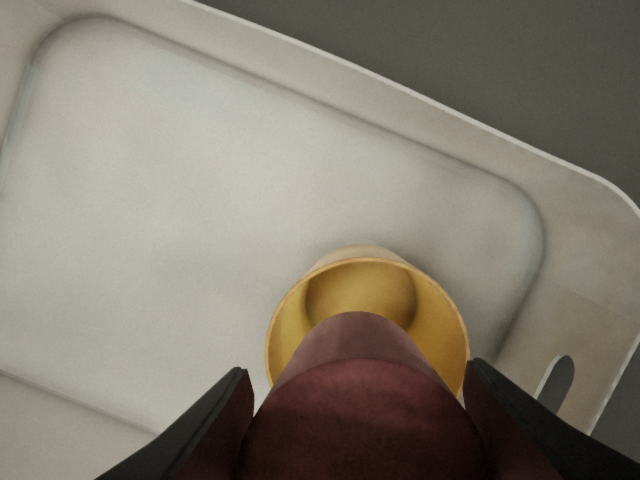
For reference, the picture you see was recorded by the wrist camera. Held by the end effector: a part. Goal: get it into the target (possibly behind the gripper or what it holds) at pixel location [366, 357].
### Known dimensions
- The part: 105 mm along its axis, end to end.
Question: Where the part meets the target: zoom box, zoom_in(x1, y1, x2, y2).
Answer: zoom_in(170, 120, 530, 480)
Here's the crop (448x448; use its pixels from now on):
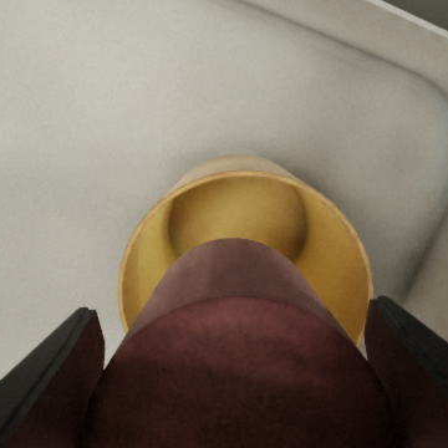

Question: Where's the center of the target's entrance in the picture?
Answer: [244, 295]

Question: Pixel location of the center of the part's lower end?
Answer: [232, 320]

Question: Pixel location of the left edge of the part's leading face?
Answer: [150, 326]

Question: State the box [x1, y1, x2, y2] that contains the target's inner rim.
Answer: [122, 177, 366, 408]

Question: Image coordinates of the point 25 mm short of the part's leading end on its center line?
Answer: [233, 340]

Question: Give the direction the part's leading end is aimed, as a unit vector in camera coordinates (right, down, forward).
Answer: [0.05, 0.03, 1.00]

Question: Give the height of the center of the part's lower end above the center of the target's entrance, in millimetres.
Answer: 27.4 mm

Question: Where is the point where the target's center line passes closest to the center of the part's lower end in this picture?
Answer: [248, 333]

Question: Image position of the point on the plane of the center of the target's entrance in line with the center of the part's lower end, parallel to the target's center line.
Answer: [230, 284]

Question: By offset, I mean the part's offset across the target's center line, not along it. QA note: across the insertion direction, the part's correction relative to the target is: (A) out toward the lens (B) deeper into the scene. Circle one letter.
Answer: B

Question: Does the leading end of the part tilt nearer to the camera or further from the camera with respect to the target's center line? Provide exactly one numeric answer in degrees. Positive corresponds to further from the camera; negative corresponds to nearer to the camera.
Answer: 12.5

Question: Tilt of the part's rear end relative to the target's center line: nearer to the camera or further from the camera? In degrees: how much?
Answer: nearer, 12.5°
